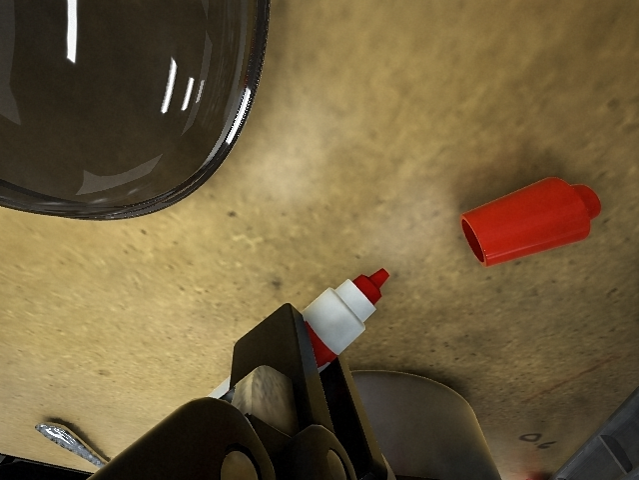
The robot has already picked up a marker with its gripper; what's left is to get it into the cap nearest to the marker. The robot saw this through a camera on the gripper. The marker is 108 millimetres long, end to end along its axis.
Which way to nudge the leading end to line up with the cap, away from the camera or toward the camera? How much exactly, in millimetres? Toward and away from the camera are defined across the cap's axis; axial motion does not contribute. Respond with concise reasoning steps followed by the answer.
Leading end at [385, 271], cap at [472, 240]
Gap along the axis ≈ 25.9 mm
Pushed straight in, it lands at [474, 240]
Its miss has a component of 1.8 px toward the camera
Scale that way ≈ 0.73 px/mm
Offset = 1.8 / 0.73 = 2.5 mm
Final answer: 2.5 mm away
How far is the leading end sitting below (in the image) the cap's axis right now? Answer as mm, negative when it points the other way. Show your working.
Leading end at [385, 271], cap at [472, 240]
Gap along the axis ≈ 25.9 mm
Pushed straight in, it lands at [474, 240]
Its miss has a component of 0.9 px down in the image
Scale that way ≈ 3.62 px/mm
Offset = 0.9 / 3.62 = 0.2 mm
Final answer: 0.2
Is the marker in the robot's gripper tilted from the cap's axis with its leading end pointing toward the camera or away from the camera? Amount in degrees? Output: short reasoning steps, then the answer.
If it were straight, the marker would be seen about 97° from end-on
It's seen about 81° from end-on
Its tail end leans 97 - 81 = 16° toward the camera, so its leading end points away from the camera
Final answer: 16° away
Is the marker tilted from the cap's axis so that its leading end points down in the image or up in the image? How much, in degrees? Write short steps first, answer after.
Leading end at [385, 271]
20 mm back along its center line: [337, 316]
If it were straight, that would be at [328, 292]
The difference has a component of 24.7 px down in the image
At about 3.24 px/mm, that's 24.7 / 3.24 = 7.6 mm
Its tail end leans asin(7.6 / 20) = 22° that way, so its leading end points up in the image
Final answer: 22° up
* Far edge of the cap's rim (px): [468, 242]
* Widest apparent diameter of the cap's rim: 47 px
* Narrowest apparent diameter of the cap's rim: 9 px
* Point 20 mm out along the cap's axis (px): [404, 264]
